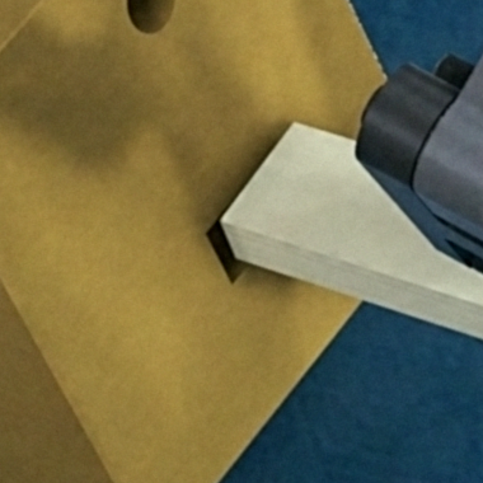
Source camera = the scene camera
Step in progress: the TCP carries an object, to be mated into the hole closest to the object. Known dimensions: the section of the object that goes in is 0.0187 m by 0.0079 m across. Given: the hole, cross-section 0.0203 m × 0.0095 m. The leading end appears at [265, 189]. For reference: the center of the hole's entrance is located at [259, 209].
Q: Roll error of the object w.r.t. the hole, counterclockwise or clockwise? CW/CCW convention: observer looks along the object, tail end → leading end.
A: counterclockwise
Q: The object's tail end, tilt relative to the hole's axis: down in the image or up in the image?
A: down
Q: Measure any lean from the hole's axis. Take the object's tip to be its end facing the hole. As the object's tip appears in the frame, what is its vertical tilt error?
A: Tip tilted up
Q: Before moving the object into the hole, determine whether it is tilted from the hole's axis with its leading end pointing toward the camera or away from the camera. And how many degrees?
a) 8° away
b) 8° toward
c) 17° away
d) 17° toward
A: b
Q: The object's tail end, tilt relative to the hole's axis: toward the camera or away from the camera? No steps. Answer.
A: away
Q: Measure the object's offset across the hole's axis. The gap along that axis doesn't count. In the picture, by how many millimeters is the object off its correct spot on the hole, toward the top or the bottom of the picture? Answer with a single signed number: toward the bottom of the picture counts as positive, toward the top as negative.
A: -3 mm
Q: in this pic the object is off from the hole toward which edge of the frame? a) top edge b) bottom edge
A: a
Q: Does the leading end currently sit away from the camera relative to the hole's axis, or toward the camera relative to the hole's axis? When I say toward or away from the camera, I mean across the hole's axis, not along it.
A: toward
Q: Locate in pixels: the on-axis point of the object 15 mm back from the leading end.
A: [354, 218]
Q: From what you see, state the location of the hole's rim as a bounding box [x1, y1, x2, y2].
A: [205, 135, 312, 285]
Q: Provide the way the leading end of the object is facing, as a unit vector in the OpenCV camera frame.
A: [-0.81, -0.22, 0.54]
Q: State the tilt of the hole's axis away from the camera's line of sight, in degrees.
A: 49
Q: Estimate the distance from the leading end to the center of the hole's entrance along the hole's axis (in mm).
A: 3
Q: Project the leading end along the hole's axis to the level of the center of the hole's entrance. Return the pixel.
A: [248, 187]
